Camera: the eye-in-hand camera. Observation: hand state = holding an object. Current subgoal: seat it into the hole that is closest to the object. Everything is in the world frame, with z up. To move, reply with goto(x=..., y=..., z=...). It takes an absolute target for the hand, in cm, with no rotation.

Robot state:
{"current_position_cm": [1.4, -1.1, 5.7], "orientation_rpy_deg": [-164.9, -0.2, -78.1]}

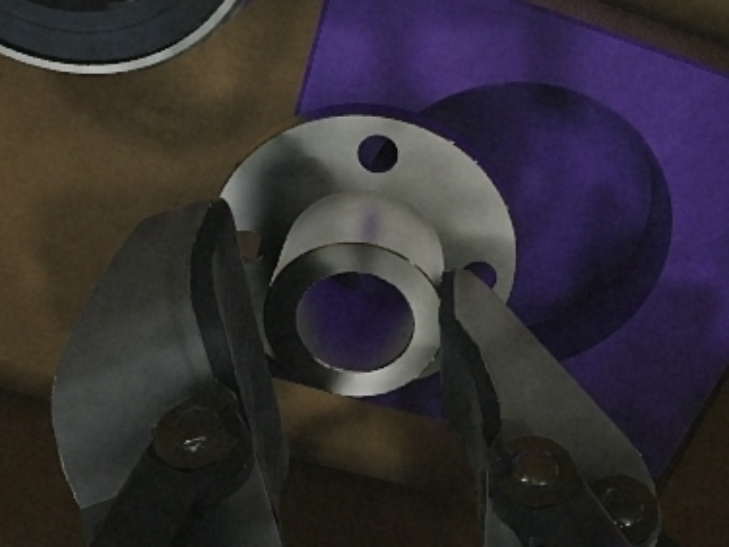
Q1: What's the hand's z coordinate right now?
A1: 5.7

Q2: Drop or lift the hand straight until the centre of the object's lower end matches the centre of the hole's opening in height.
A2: goto(x=1.4, y=-1.1, z=5.6)

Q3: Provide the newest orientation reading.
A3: [-164.9, -0.2, -78.1]
